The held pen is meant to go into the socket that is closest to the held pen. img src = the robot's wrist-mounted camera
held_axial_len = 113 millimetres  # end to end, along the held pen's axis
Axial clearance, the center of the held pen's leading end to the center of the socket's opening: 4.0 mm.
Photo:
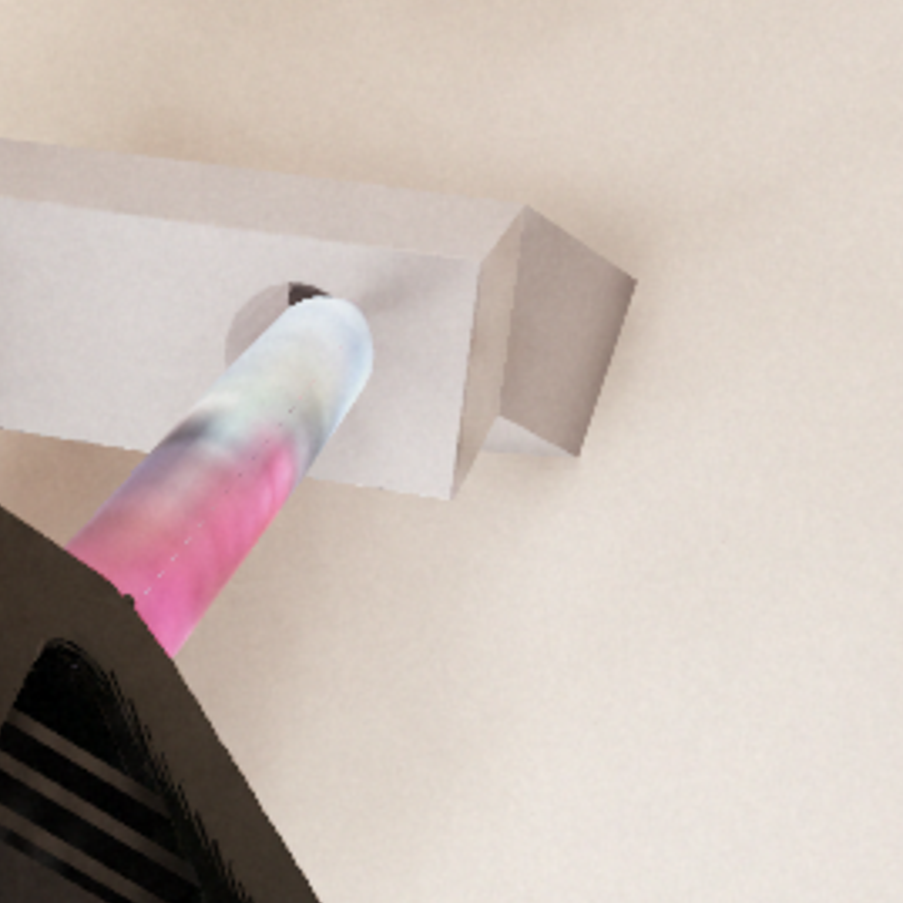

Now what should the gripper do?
Tilt the held pen's back end 3 deg to the right and 6 deg toward the top of the picture, pivoting on its leading end. Move the held pen 6 mm to the left and 5 mm toward the bottom of the picture. Then push it straight in.
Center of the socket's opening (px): (292, 355)
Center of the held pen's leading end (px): (348, 320)
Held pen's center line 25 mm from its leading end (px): (287, 395)
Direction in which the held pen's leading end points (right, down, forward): [0.36, -0.28, 0.89]
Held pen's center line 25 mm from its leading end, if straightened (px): (303, 367)
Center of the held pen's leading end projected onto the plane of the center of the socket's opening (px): (354, 313)
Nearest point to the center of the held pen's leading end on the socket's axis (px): (285, 363)
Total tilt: 7 deg
